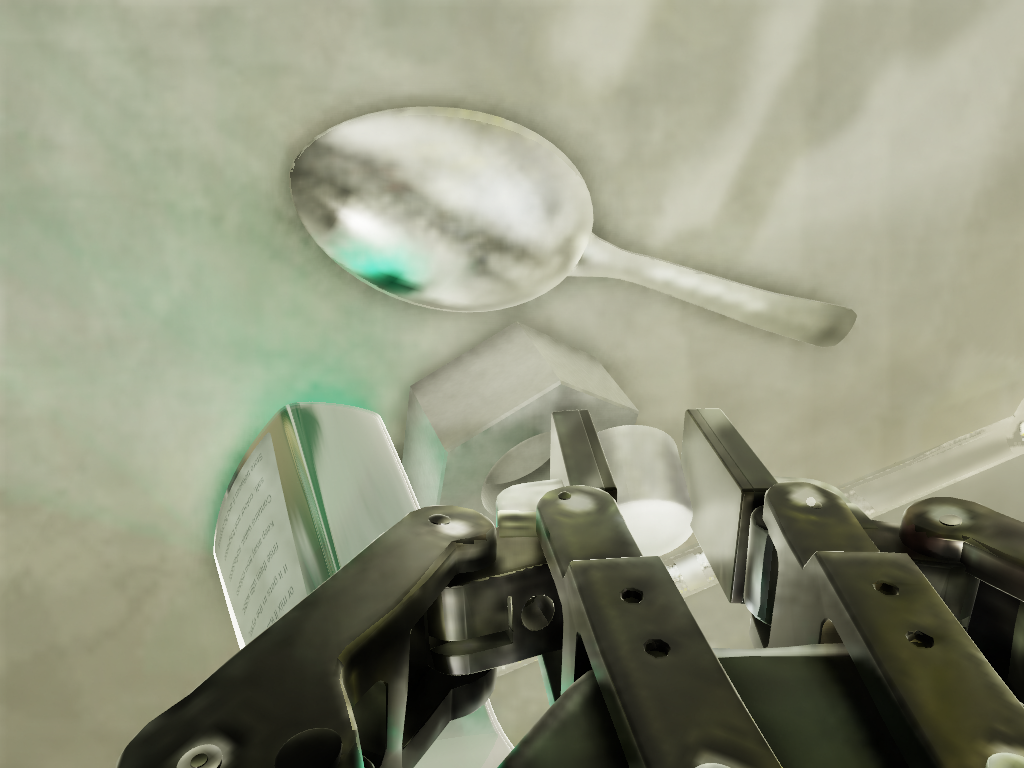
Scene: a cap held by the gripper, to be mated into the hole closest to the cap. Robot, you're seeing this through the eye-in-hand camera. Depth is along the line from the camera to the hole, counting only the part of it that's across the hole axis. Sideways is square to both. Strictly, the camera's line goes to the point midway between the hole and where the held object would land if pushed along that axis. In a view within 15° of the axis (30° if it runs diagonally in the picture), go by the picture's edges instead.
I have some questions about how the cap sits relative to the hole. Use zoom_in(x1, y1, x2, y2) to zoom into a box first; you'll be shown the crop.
zoom_in(360, 240, 750, 630)
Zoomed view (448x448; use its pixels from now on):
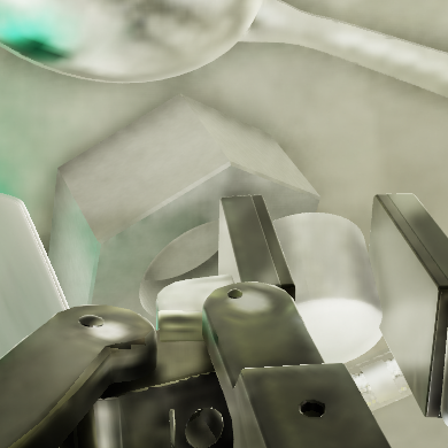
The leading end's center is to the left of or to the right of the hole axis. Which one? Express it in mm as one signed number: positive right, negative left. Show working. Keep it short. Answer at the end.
Leading end at [300, 252], hole at [203, 271]
Gap along the axis ≈ 6.4 mm
Pushed straight in, it lands at [283, 228]
Its miss has a component of 90.2 px right
Scale that way ≈ 5.37 px/mm
Offset = 90.2 / 5.37 = 16.8 mm
Answer: +16.8
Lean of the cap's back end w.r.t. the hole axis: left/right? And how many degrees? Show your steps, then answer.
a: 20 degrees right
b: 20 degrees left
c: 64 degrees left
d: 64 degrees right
Leading end at [300, 252]
10 mm back along its center line: [311, 297]
If it were straight, that would be at [329, 290]
The difference has a component of 19.3 px left
At about 5.68 px/mm, that's 19.3 / 5.68 = 3.4 mm
Its back end leans asin(3.4 / 10) = 20° that way, so its leading end points right
Answer: b
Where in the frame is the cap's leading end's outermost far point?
[318, 284]
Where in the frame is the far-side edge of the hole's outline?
[226, 301]
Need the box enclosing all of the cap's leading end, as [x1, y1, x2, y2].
[237, 211, 364, 288]
